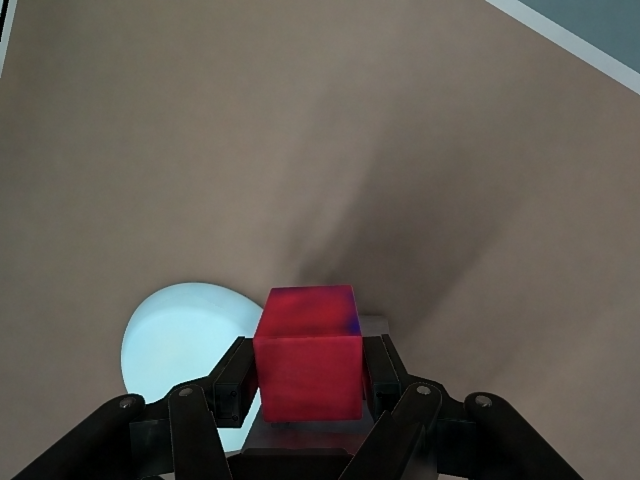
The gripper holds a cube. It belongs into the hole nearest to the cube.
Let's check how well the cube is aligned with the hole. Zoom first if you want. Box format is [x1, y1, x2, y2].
[120, 220, 380, 480]
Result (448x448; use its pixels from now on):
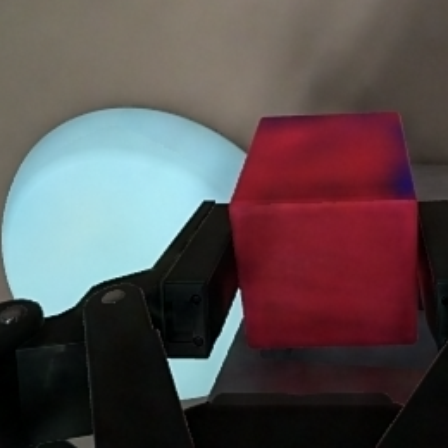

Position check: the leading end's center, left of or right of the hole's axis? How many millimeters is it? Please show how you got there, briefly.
Leading end at [334, 282], hole at [359, 295]
Gap along the axis ≈ 5.2 mm
Pushed straight in, it lands at [335, 295]
Its miss has a component of 23.3 px left
Scale that way ≈ 3.0 px/mm
Offset = 23.3 / 3.0 = 7.8 mm
Final answer: 7.8 mm left

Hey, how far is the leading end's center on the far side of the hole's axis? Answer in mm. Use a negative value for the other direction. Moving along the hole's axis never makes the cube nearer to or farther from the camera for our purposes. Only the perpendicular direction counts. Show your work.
Leading end at [334, 282], hole at [359, 295]
Gap along the axis ≈ 5.2 mm
Pushed straight in, it lands at [335, 295]
Its miss has a component of 1.8 px farther from the camera
Scale that way ≈ 2.16 px/mm
Offset = 1.8 / 2.16 = 0.8 mm
Final answer: 0.8

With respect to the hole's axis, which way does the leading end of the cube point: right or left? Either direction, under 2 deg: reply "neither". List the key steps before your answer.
Leading end at [334, 282]
30 mm back along its center line: [329, 205]
If it were straight, that would be at [329, 200]
The difference has a component of 0.7 px right
At about 3.17 px/mm, that's 0.7 / 3.17 = 0.2 mm
Its rear end leans asin(0.2 / 30) = 0° that way
Final answer: neither

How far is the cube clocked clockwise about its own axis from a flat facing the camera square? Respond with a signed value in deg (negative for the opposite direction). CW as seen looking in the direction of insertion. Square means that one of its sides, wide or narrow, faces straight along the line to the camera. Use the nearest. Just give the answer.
4

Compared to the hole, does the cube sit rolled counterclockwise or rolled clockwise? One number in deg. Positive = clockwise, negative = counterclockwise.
-7

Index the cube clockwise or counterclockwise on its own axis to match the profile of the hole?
Clockwise

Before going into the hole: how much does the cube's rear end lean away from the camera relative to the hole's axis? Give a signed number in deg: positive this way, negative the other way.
-5

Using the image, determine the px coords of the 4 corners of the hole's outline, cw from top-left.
[300, 242], [437, 247], [443, 371], [258, 357]

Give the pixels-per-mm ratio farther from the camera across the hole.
2.2

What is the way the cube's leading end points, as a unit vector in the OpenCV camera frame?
[0.05, 0.95, 0.31]

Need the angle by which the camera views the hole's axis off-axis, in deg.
50
